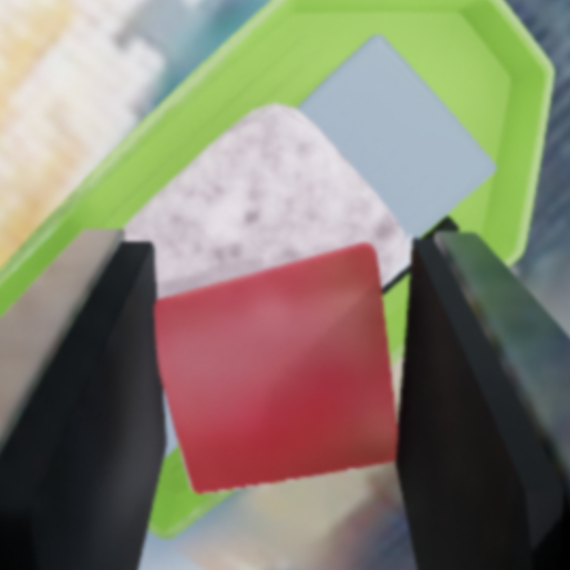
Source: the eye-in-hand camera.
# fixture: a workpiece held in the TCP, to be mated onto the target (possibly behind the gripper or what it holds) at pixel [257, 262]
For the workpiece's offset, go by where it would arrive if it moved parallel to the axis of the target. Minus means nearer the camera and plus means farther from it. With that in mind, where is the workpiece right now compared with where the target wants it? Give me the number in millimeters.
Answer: +2 mm

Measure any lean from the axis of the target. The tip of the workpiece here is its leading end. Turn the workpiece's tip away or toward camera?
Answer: away

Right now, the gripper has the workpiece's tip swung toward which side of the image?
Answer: Right
